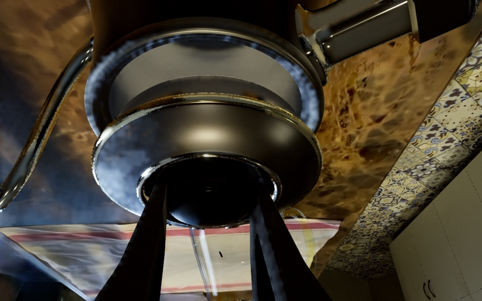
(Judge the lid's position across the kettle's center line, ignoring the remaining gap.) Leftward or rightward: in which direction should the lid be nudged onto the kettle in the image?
Leftward
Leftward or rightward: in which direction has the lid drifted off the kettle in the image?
Rightward
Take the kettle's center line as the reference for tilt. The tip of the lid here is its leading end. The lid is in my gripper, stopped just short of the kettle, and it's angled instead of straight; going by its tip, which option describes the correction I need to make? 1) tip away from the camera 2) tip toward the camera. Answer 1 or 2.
2
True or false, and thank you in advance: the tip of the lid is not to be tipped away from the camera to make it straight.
True
